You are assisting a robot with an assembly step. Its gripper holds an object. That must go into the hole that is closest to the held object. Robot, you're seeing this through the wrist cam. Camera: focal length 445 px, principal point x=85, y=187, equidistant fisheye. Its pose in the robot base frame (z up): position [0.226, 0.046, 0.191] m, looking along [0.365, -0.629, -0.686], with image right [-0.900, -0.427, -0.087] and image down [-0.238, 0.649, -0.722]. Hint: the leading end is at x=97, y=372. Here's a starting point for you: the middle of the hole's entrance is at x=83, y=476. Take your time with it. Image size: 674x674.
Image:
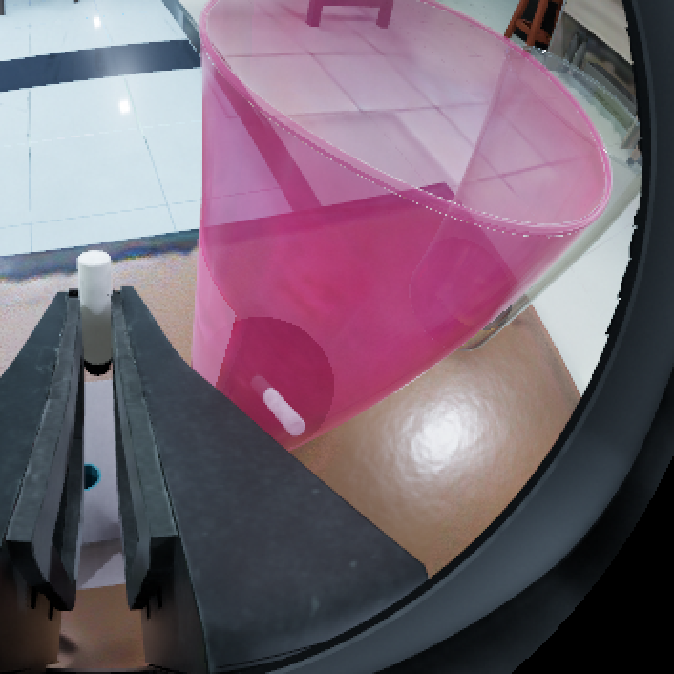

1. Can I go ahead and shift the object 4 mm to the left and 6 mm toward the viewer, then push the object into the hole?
Yes. It's already straight, so go ahead.

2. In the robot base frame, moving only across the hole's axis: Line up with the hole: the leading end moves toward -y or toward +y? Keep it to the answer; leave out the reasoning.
+y

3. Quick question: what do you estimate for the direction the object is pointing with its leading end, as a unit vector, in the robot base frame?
[-0.15, 0.41, -0.90]

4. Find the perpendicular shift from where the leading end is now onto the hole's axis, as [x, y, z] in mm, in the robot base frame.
[1.3, 6.8, 3.1]

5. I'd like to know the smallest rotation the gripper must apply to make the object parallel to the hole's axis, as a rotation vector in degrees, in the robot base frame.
[1, 0, 0]

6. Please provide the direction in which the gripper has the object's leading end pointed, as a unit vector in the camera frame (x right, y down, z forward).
[0.04, 0.95, 0.30]

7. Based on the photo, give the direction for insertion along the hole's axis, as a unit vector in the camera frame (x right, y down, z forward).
[0.03, 0.96, 0.28]

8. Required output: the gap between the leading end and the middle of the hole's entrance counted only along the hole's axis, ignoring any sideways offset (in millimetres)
32 mm

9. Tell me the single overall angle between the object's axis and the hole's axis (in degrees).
1°
